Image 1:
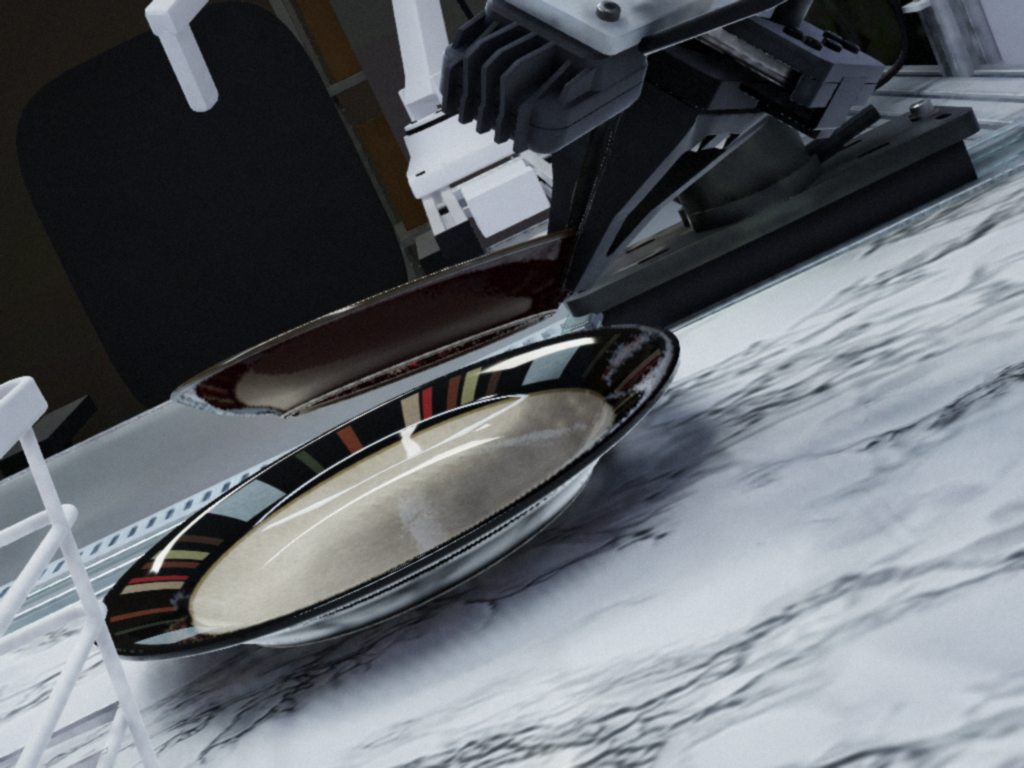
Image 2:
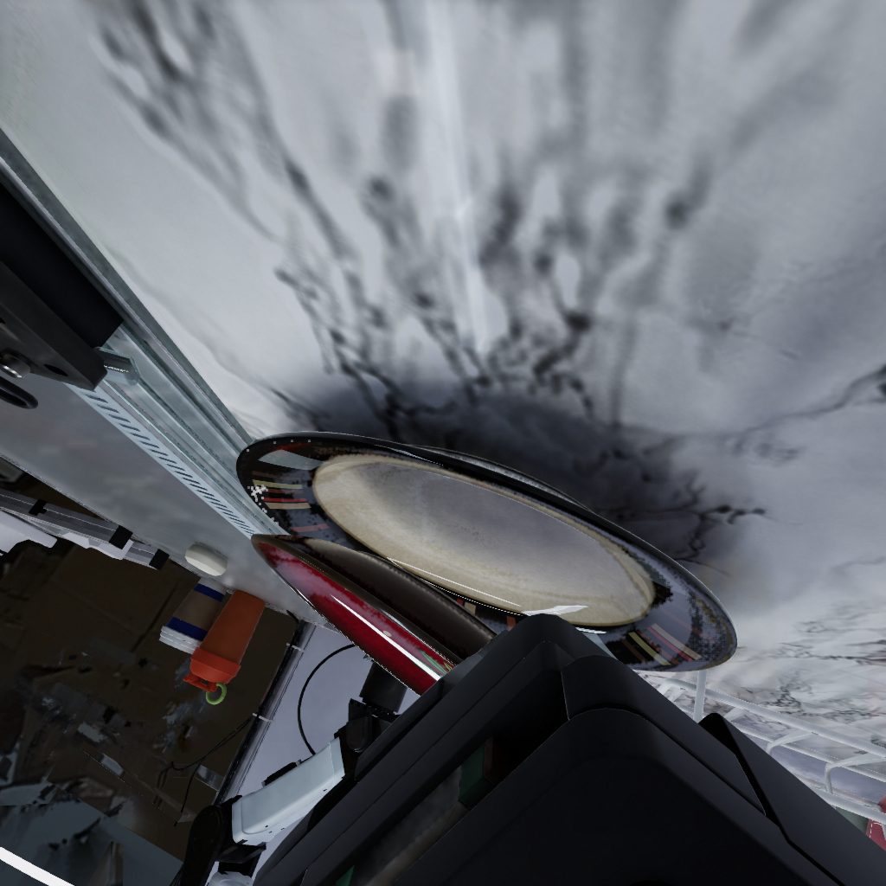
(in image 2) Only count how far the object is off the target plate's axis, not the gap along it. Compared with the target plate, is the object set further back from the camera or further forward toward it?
Further forward
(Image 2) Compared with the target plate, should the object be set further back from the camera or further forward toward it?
Further back
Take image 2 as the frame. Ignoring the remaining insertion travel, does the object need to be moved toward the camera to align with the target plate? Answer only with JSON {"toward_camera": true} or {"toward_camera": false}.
{"toward_camera": false}
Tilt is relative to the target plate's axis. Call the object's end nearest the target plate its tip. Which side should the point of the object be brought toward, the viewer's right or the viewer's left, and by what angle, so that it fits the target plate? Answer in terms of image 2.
The viewer's left, 14°
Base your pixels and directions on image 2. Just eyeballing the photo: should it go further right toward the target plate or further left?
It should go further left.
